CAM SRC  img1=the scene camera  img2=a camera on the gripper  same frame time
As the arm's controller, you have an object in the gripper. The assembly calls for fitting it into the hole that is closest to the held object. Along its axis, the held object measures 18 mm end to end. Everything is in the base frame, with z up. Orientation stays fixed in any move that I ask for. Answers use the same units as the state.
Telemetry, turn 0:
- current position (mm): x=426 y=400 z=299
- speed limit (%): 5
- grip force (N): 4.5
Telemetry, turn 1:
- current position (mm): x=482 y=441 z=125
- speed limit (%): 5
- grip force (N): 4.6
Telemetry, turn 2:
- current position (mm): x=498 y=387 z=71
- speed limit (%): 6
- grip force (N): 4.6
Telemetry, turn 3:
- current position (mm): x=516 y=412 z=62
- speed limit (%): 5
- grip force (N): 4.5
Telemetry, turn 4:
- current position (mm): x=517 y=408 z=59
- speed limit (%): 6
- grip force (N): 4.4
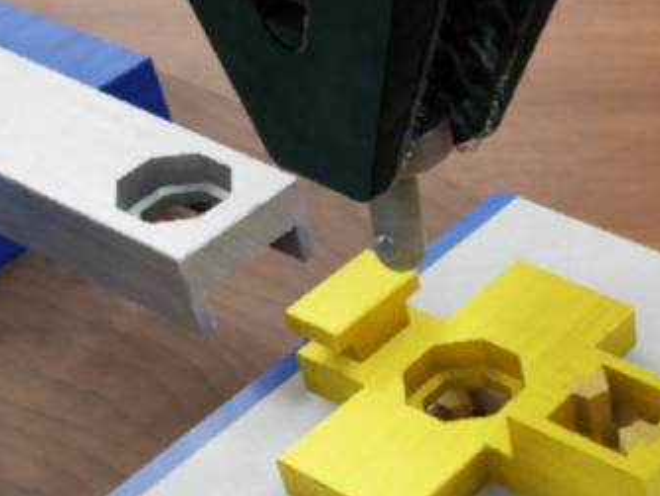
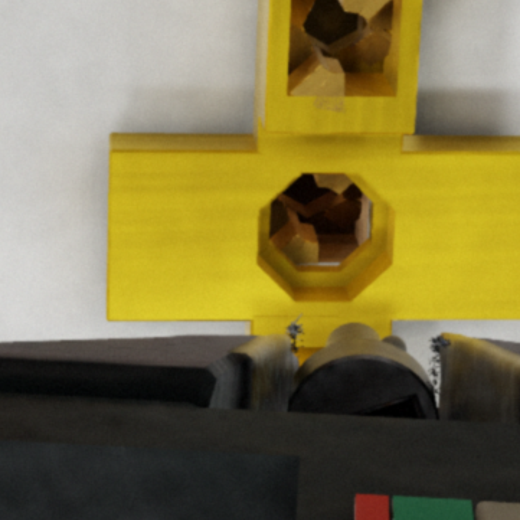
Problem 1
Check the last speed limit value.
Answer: 6%

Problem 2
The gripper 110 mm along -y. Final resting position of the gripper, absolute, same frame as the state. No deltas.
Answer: x=517 y=298 z=59
